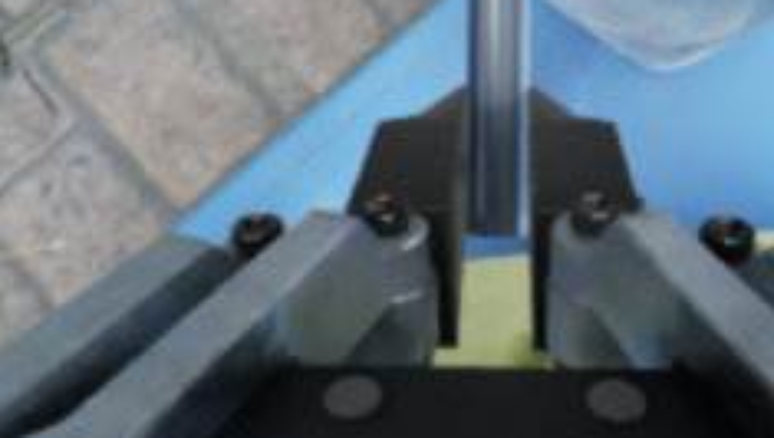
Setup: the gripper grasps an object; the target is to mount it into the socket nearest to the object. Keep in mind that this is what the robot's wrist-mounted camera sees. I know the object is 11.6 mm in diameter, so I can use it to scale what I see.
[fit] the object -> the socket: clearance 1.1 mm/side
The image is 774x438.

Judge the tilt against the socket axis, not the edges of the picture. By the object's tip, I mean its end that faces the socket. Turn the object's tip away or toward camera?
away

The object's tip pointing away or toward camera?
toward

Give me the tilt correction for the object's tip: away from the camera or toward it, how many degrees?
Away from the camera, 22°

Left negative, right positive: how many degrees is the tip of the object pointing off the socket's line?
-10°

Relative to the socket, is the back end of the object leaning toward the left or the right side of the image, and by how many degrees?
Toward the right side, 10 degrees
